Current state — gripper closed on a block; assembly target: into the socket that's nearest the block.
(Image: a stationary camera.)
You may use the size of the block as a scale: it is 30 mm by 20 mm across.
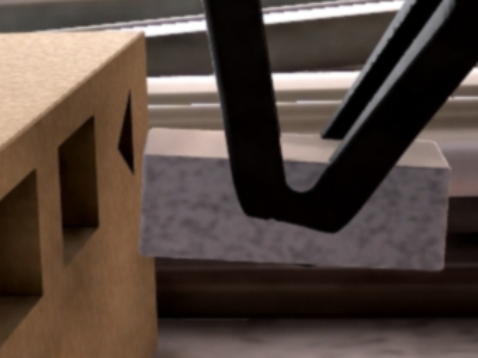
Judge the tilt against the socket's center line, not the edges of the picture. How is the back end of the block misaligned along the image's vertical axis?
Tilted down

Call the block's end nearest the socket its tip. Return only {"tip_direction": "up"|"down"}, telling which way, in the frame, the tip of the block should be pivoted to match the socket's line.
{"tip_direction": "down"}

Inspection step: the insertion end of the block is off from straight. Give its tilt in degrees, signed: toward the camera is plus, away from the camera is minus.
8°

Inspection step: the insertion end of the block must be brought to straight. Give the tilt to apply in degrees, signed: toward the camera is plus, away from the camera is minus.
-8°
